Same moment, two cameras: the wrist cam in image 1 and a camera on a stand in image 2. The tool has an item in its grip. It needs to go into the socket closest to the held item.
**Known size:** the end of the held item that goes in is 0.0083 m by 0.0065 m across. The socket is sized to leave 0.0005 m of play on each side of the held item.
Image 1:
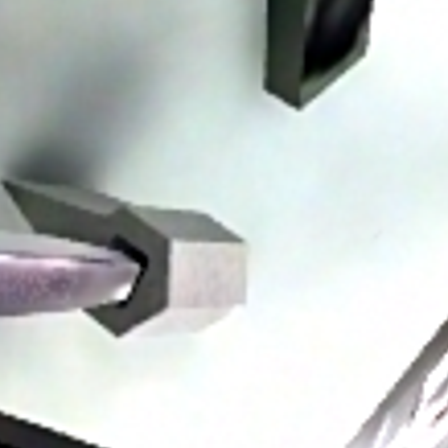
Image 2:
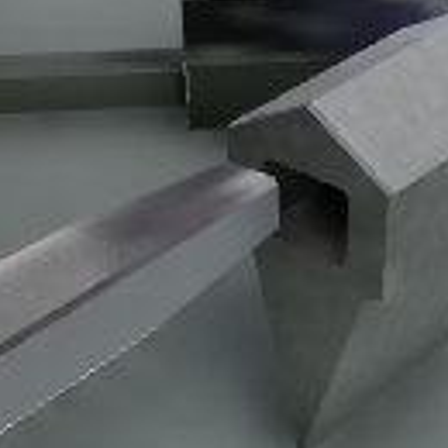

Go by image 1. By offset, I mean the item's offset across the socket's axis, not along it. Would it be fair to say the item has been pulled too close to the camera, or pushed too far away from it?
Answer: pulled
